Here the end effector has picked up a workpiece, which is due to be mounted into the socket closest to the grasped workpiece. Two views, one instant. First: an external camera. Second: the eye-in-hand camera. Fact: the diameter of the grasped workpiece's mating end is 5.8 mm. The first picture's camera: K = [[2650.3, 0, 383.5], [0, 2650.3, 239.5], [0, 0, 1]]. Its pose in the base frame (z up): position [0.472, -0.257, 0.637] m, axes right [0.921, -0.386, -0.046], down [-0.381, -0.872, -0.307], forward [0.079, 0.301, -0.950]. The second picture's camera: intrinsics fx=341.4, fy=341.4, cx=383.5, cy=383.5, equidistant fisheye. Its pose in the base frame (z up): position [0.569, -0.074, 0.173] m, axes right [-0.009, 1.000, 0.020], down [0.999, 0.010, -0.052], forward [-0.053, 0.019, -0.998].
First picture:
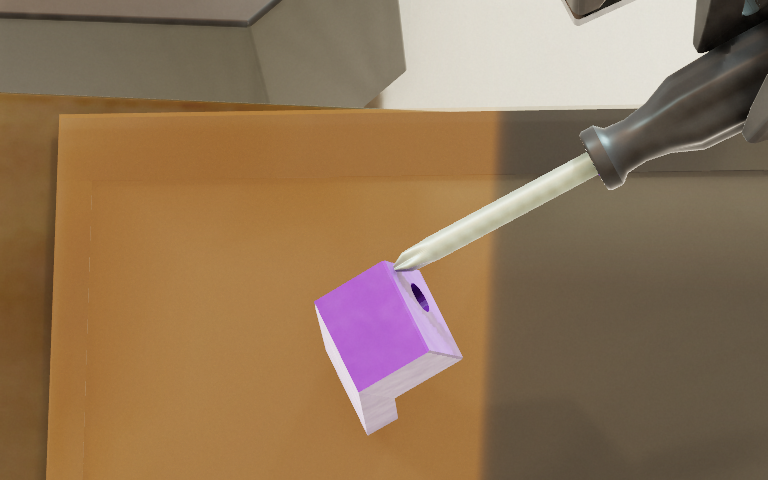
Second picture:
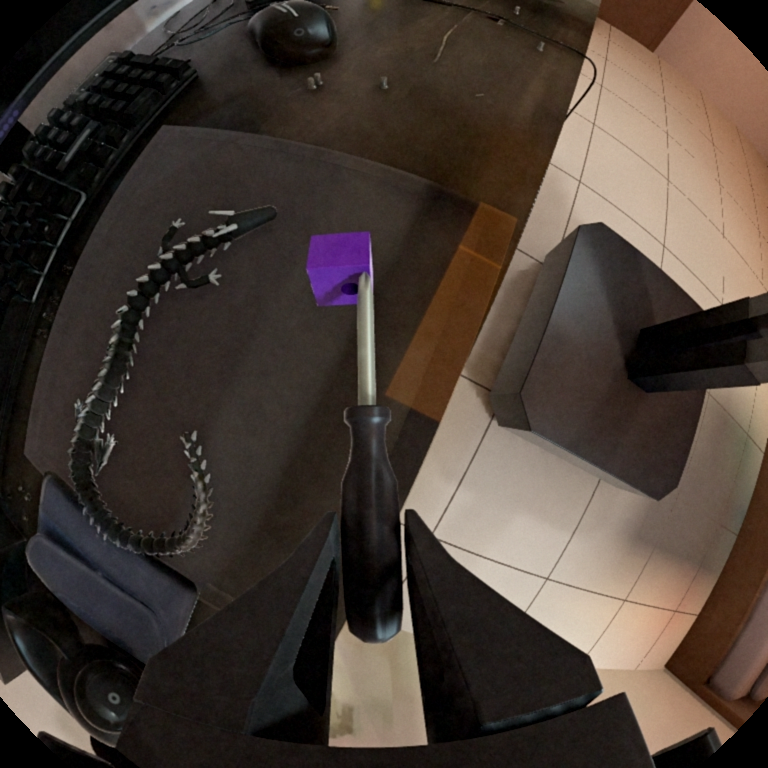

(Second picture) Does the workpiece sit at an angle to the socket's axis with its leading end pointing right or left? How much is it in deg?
1° left
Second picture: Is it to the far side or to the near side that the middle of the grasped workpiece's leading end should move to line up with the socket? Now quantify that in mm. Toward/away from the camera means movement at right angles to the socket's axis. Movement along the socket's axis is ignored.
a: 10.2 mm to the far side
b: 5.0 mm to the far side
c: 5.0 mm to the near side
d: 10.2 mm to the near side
a
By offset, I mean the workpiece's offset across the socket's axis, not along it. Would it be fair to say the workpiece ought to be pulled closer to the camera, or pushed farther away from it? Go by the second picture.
pushed
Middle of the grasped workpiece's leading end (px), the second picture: (364,272)
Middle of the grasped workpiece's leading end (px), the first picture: (394,269)
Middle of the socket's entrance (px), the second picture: (350,289)
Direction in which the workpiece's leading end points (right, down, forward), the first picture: [-0.88, 0.47, 0.11]
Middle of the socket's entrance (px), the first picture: (420,297)
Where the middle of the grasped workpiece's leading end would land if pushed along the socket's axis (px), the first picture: (393,269)
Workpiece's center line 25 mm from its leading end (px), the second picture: (365,332)
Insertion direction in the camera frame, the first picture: [-0.83, 0.50, 0.26]
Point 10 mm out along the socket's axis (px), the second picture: (349,308)
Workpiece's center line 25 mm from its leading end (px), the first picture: (489,218)
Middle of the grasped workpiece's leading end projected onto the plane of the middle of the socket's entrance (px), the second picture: (364,272)
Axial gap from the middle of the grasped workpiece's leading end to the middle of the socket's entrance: 0.2 mm
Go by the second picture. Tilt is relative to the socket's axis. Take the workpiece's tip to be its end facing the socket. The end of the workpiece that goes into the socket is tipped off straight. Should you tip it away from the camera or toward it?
away
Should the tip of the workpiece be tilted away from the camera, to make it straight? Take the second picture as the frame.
Yes
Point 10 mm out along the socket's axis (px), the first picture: (455,276)
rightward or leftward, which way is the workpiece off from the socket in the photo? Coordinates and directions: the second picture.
rightward
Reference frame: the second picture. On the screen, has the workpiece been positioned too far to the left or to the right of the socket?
It has been positioned too far to the right.
